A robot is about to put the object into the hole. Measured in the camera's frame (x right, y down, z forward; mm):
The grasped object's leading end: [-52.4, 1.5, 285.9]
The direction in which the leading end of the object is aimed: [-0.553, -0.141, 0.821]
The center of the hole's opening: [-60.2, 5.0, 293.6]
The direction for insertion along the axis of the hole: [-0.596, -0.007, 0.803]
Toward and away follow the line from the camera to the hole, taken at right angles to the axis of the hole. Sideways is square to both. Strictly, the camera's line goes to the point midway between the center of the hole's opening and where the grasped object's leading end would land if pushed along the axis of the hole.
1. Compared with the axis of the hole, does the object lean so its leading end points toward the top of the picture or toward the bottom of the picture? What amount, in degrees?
up, 7.9°

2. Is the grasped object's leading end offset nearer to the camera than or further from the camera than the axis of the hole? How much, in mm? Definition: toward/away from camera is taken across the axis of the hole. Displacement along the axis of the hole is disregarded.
further, 1.5 mm

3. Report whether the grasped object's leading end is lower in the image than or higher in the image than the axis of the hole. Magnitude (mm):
higher, 3.6 mm

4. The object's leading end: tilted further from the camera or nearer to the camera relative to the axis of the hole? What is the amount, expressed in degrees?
further, 2.3°
